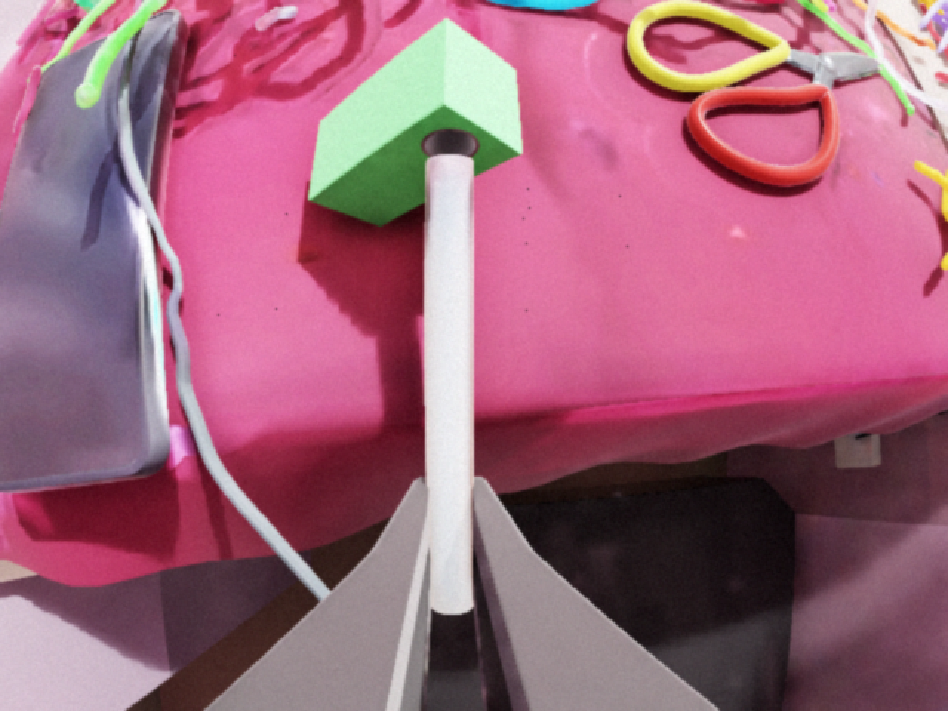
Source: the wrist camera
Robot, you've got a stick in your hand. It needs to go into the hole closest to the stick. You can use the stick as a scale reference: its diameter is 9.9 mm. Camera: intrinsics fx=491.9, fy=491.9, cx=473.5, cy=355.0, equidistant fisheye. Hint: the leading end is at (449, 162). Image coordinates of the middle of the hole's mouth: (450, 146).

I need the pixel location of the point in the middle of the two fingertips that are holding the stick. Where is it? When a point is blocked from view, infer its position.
(450, 497)
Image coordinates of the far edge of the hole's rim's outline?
(450, 160)
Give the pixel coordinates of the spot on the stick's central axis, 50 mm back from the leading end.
(449, 401)
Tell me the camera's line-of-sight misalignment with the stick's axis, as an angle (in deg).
70°
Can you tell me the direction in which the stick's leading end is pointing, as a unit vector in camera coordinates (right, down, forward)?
[0.00, -1.00, -0.04]
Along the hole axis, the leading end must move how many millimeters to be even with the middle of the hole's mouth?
3.1 mm
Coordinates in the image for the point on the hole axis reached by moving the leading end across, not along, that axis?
(450, 157)
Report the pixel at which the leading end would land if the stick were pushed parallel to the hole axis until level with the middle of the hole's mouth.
(449, 150)
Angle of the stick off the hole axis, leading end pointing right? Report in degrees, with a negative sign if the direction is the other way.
0
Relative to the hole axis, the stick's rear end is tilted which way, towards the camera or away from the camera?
Away
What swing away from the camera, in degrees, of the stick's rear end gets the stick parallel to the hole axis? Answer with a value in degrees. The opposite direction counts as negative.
-14
